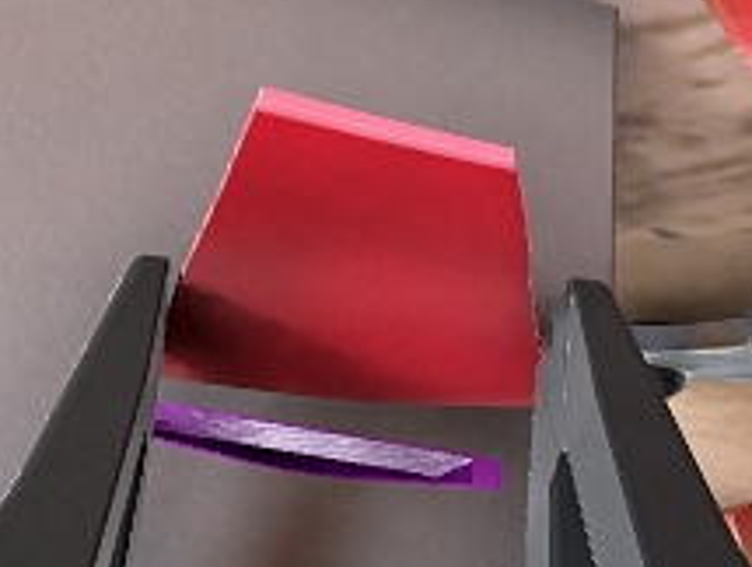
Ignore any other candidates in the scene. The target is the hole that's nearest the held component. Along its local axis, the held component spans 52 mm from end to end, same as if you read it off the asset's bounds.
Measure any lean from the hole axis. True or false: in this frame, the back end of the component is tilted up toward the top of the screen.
True
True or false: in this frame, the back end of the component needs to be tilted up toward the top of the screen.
False
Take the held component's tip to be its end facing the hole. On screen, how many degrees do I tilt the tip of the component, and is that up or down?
12°, up
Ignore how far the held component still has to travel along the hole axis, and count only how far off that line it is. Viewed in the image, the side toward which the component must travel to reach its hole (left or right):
Left
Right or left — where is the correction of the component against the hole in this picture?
Left
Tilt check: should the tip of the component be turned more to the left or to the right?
left
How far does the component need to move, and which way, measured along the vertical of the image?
3.6 mm toward the bottom
